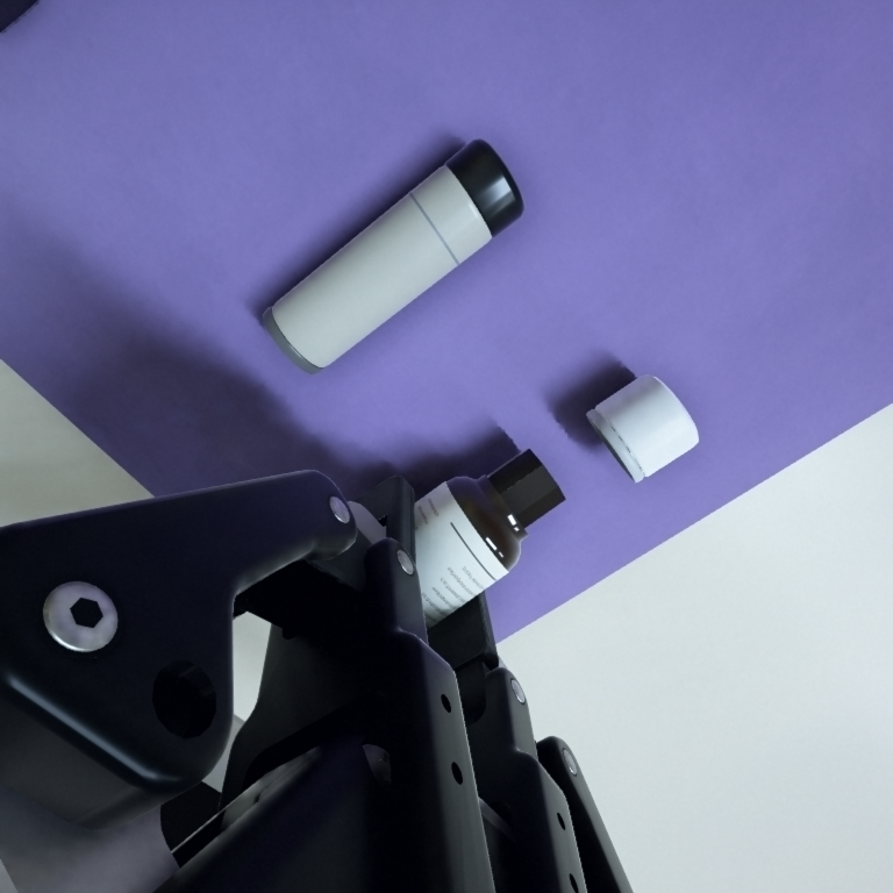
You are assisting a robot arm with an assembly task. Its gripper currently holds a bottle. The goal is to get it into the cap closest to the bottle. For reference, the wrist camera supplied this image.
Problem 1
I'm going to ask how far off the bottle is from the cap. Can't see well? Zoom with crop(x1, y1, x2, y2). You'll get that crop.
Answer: crop(300, 280, 650, 630)
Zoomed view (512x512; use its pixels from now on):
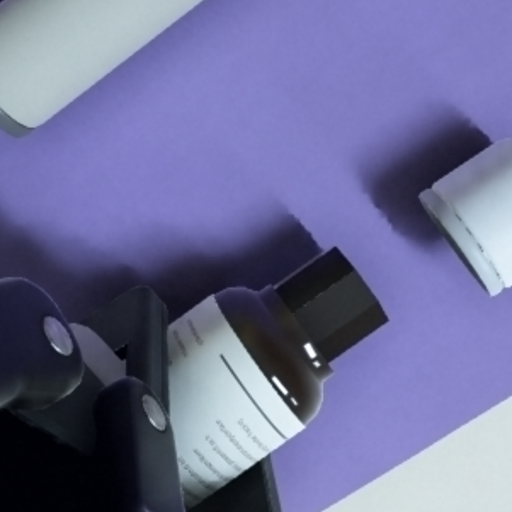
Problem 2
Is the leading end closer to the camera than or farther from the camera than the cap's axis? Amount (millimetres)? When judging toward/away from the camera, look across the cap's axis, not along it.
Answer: Unclear from this view: somewhere between 14.0 mm closer and 7.0 mm farther. I'd look again from closer, or from another side.
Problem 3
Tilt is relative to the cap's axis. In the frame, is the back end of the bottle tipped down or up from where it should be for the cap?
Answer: down
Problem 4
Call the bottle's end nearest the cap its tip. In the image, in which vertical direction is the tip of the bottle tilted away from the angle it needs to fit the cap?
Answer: Up
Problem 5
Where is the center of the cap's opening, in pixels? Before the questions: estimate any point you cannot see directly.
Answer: x=454, y=245
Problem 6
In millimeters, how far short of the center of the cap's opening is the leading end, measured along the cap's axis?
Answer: 16.7 mm
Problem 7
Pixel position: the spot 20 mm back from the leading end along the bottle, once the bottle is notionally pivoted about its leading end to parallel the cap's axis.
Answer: x=266, y=343
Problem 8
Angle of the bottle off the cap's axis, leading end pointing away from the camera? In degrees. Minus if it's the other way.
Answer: 9
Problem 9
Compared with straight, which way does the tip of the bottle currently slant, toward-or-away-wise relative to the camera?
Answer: Away from the camera
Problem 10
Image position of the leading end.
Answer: x=359, y=281
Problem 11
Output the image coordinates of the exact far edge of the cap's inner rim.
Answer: x=451, y=246
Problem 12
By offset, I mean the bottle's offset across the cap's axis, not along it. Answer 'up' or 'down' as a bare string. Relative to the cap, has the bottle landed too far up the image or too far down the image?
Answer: up
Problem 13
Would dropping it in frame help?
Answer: Yes
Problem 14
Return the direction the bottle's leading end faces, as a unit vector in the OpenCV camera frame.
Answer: [0.81, -0.58, -0.03]
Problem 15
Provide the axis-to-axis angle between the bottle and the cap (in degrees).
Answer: 10
